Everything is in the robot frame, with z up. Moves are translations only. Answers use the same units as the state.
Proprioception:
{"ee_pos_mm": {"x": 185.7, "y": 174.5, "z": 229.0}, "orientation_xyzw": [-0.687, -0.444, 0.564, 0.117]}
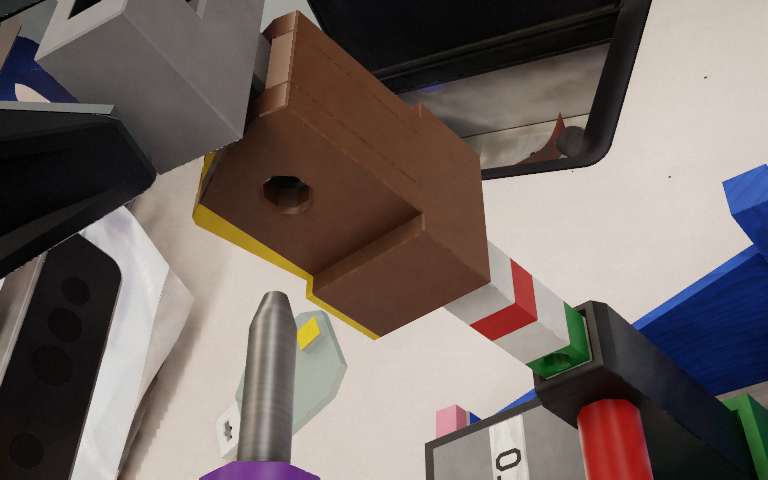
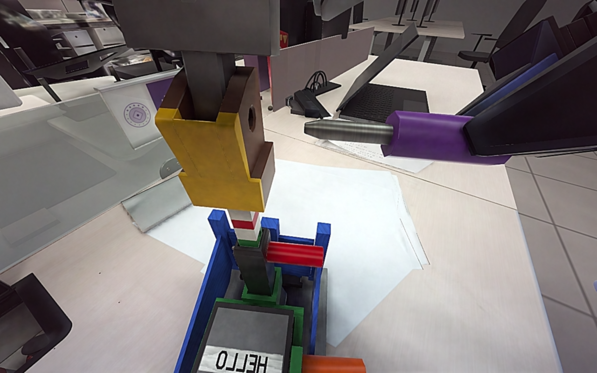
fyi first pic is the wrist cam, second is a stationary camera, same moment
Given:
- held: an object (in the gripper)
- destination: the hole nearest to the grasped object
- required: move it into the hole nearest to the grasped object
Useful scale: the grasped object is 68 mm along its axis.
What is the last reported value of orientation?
[-0.687, -0.444, 0.564, 0.117]
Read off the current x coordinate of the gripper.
185.7
